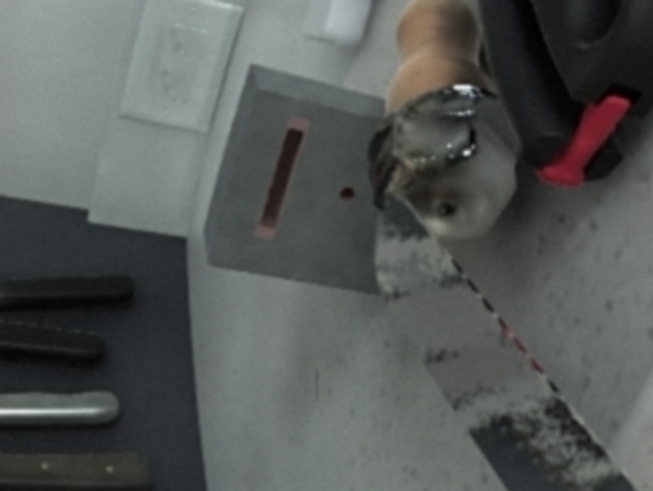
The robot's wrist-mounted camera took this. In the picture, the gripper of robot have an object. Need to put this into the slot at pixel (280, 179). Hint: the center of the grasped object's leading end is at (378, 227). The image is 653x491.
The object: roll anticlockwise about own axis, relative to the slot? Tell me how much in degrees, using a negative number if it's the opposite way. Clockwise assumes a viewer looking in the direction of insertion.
12

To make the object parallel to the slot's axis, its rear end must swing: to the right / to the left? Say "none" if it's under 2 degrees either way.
Left

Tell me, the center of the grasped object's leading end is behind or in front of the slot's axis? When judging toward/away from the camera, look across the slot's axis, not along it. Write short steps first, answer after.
Leading end at (378, 227), slot at (280, 179)
Gap along the axis ≈ 59.5 mm
Pushed straight in, it lands at (333, 143)
Its miss has a component of 11.0 px toward the viewer
Scale that way ≈ 3.04 px/mm
Offset = 11.0 / 3.04 = 3.6 mm
Answer: In front

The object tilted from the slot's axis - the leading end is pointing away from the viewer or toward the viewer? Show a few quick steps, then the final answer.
Leading end at (378, 227)
50 mm back along its center line: (464, 351)
If it were straight, that would be at (439, 337)
The difference has a component of 25.0 px away from the viewer
At about 3.99 px/mm, that's 25.0 / 3.99 = 6.3 mm
Its rear end leans asin(6.3 / 50) = 7° that way, so its leading end points toward the viewer
Answer: Toward

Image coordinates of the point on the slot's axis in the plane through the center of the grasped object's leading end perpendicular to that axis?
(313, 272)

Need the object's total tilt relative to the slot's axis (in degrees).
8 degrees
